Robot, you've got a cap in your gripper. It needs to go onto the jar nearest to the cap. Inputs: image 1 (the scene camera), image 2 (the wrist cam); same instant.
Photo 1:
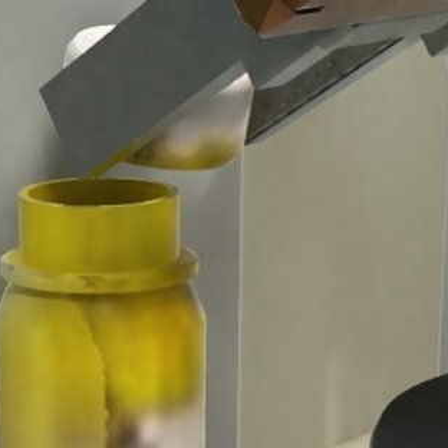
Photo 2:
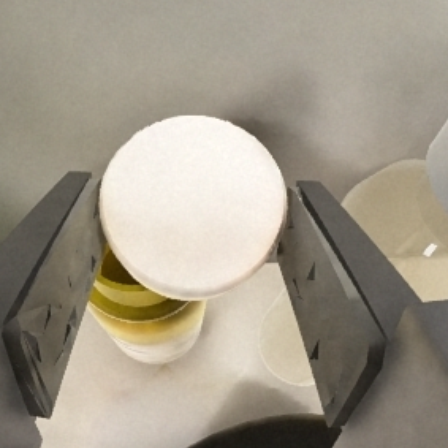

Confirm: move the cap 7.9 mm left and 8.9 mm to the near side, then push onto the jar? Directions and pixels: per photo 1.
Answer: No. Swing the cap's rear end 11° left and 9° to the far side, pivoting on its lower end. Then make that move, and guide it straight on.
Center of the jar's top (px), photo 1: (98, 191)
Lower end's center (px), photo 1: (146, 136)
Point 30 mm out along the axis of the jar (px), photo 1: (97, 1)
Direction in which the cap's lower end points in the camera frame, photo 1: [-0.15, 0.86, 0.49]
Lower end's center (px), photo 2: (192, 218)
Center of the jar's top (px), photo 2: (134, 232)
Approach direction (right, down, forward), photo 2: [-0.02, 0.55, 0.84]
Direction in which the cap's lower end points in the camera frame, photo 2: [-0.02, 0.33, 0.94]
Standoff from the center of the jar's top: 7.3 mm
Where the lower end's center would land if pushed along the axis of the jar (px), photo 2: (191, 235)
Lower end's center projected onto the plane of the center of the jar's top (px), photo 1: (146, 180)
